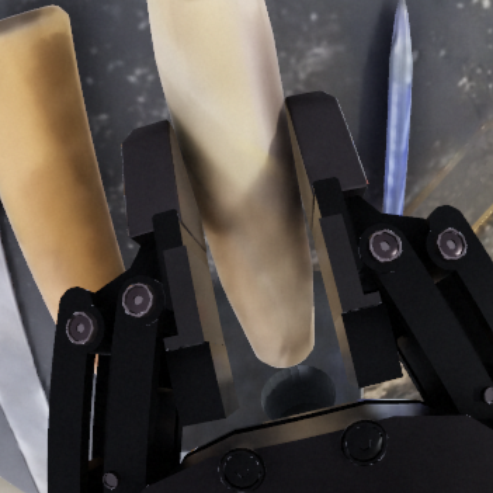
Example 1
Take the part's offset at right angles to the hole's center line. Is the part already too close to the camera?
No
